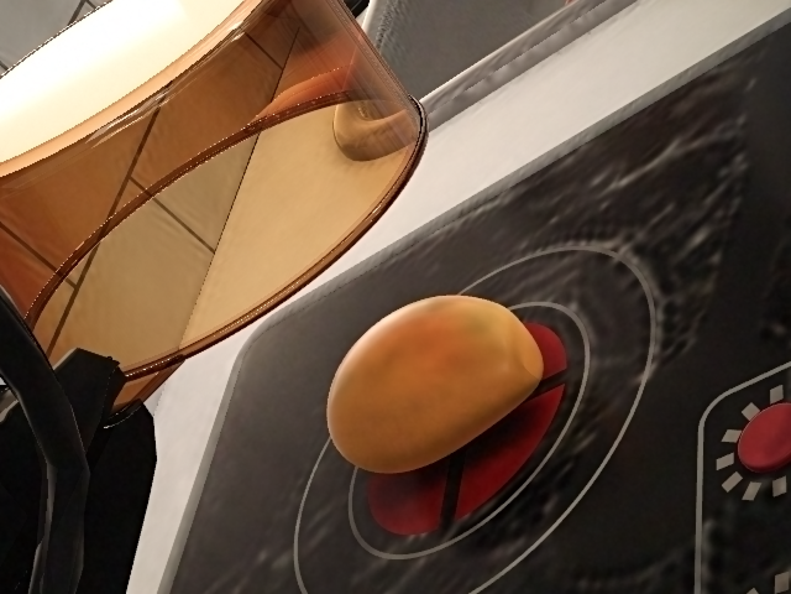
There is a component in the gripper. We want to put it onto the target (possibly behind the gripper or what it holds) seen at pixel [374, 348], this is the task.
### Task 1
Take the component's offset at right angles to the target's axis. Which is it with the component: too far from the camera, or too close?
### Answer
Too far from the camera, 1.3 mm.

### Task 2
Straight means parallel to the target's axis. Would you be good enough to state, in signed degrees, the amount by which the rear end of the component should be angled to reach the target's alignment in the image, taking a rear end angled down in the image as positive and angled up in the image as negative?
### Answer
+13°

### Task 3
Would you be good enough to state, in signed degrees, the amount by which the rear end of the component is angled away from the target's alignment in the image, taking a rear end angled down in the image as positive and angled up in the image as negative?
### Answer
-13°

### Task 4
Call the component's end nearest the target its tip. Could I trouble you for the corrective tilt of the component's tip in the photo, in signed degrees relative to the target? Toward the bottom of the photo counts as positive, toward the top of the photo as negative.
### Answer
-13°

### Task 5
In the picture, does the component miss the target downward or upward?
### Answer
It misses downward in the picture.

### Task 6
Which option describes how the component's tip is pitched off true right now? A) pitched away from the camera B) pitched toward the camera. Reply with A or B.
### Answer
A

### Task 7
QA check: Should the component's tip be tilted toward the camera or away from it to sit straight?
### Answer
The tip should be tilted 2° toward the camera.

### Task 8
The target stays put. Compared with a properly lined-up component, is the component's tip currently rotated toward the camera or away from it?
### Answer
The tip is rotated 2° away from the camera.
